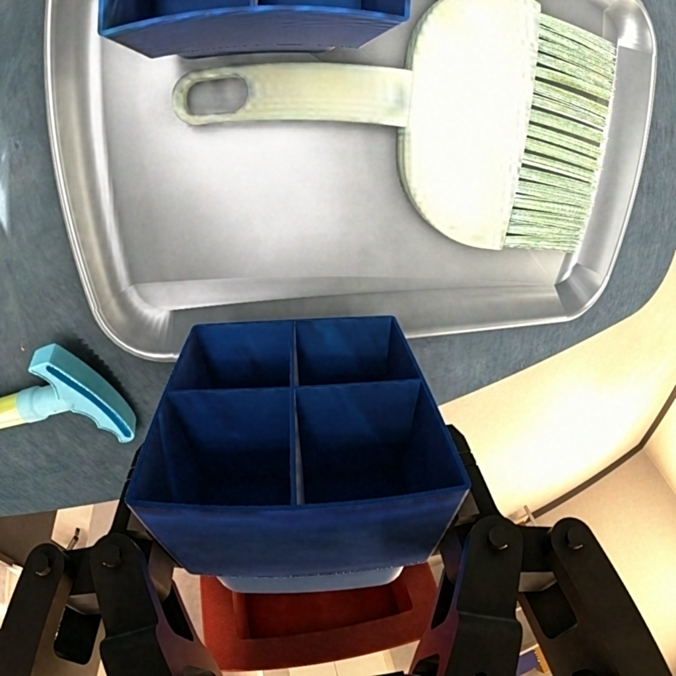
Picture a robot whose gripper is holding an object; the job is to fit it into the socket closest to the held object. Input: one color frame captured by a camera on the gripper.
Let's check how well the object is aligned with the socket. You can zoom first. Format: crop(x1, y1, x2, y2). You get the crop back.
crop(80, 286, 470, 676)
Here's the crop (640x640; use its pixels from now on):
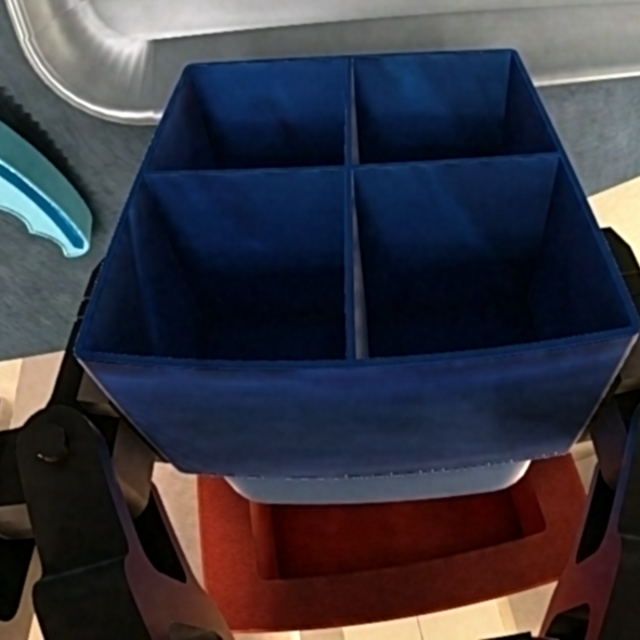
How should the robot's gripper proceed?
Tilt the object's back end 4° towards the camera, pivoting on its leading end. Roll it 6° counterclockwise, as seen from its back end. Shift the object 8.6 mm towards the camera. Then guide it straight in.
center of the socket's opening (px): [378, 438]
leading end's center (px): [371, 372]
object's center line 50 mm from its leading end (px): [353, 213]
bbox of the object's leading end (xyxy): [223, 258, 537, 501]
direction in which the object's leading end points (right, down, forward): [-0.01, 0.84, 0.54]
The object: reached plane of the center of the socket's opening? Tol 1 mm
no
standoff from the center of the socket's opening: 21.6 mm
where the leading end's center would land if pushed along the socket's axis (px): [375, 407]
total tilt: 4°
